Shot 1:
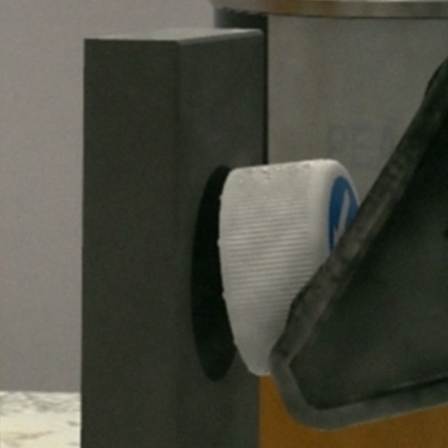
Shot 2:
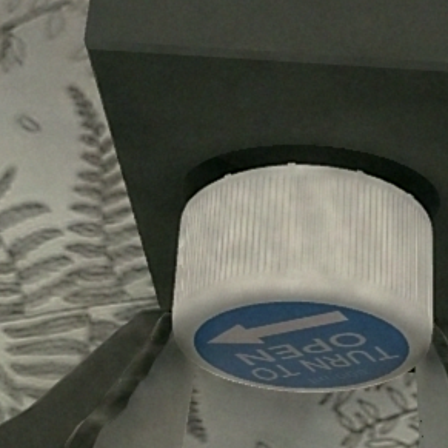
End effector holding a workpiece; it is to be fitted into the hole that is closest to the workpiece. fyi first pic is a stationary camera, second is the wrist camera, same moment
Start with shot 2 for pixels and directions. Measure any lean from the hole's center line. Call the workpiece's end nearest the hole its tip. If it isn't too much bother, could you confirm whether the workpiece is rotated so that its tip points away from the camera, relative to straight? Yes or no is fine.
Yes
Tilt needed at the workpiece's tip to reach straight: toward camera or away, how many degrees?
Toward, 8°
